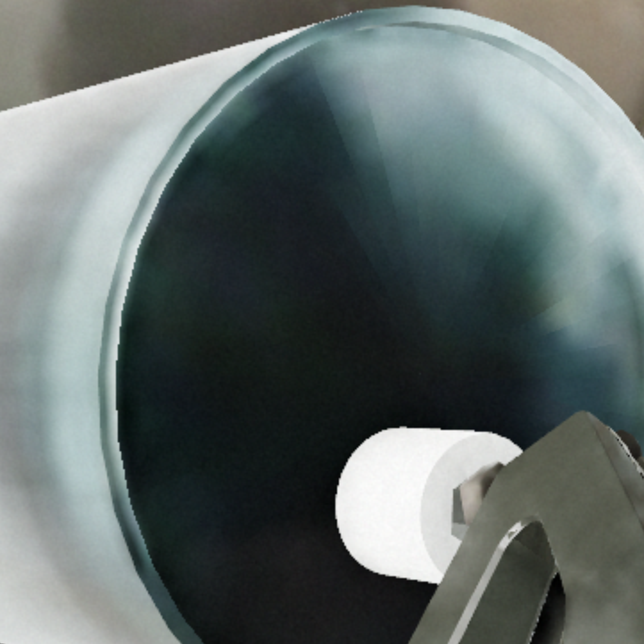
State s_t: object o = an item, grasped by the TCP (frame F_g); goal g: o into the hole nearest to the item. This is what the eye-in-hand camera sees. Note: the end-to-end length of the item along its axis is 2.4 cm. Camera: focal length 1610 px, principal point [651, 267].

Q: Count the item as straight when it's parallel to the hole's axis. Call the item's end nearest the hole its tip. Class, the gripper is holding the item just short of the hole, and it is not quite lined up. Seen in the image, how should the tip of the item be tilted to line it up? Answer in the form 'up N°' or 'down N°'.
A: up 18°
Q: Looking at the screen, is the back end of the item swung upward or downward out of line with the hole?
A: upward
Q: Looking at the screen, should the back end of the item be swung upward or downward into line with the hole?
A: downward
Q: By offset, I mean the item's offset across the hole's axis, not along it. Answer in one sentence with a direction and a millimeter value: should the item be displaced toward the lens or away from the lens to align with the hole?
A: It should be displaced 2 mm away from the lens.
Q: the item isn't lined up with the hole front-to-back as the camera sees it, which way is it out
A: forward, toward the camera
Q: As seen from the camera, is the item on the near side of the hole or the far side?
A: near
